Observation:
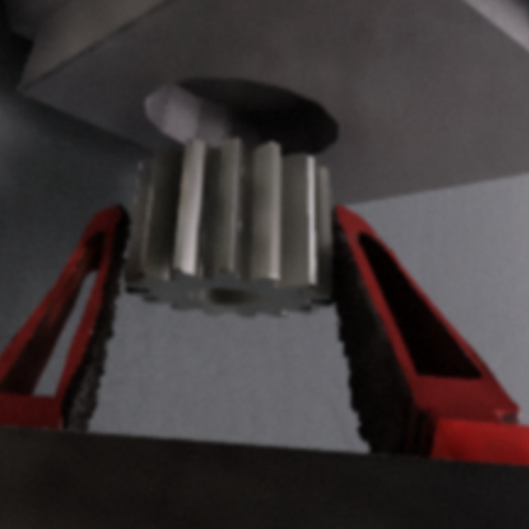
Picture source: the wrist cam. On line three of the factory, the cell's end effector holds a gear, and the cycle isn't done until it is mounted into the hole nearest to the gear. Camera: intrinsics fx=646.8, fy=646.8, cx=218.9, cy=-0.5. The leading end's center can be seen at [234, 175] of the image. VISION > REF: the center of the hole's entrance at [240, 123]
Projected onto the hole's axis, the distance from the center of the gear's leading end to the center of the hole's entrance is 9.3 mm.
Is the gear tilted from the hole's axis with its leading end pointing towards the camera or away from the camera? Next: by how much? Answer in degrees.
Away, 2°

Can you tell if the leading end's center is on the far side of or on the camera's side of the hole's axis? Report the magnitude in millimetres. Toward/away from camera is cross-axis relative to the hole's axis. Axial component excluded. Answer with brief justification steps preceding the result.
Leading end at [234, 175], hole at [240, 123]
Gap along the axis ≈ 9.3 mm
Pushed straight in, it lands at [239, 136]
Its miss has a component of 12.8 px away from the camera
Scale that way ≈ 1.73 px/mm
Offset = 12.8 / 1.73 = 7.4 mm
Answer: Far side, 7.4 mm

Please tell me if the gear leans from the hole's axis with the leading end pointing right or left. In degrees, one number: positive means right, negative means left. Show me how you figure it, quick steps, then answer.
Leading end at [234, 175]
20 mm back along its center line: [229, 269]
If it were straight, that would be at [221, 269]
The difference has a component of 7.9 px right
At about 4.87 px/mm, that's 7.9 / 4.87 = 1.6 mm
Its back end leans asin(1.6 / 20) = 5° that way, so its leading end points left
Answer: -5
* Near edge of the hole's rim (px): [246, 79]
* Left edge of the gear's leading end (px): [139, 168]
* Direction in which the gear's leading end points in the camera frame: [0.06, -0.81, 0.58]
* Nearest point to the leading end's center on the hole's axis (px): [235, 164]
